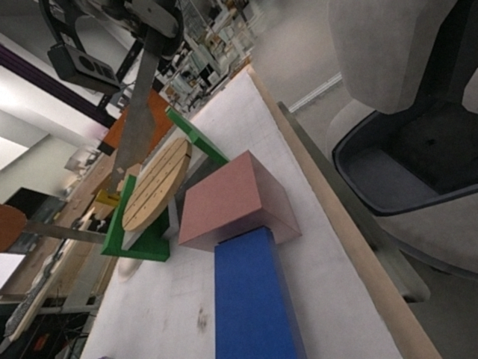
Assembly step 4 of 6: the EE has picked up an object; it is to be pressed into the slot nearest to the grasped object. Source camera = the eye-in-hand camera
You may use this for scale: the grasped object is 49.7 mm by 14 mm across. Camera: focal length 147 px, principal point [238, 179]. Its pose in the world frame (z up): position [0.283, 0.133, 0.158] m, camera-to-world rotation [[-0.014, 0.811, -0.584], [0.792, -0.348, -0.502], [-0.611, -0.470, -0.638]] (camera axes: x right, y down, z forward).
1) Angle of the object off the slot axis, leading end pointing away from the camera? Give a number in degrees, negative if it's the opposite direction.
+1
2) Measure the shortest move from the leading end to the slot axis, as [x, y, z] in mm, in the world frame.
[0.4, -3.0, -6.1]
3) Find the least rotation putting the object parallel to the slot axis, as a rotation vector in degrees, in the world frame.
[0, 0, -1]
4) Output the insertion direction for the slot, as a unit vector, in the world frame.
[-0.99, -0.15, 0.00]
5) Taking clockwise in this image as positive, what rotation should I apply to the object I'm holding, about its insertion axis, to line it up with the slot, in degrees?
-3°
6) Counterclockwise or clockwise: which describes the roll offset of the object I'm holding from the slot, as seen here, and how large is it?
Clockwise, 3°.
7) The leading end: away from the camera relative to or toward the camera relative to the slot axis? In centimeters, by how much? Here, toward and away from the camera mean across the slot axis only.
Unclear from this view: probably between 1.60 cm toward and 0.50 cm toward. A closer look or another angle would help.
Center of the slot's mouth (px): [243, 236]
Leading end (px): [242, 239]
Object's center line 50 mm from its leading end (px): [253, 322]
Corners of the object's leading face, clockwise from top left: [213, 246], [264, 226], [272, 231], [224, 249]
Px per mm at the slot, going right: 1.1
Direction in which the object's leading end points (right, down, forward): [-0.12, -0.74, 0.66]
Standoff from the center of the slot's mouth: 0.43 cm
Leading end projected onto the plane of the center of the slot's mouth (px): [241, 234]
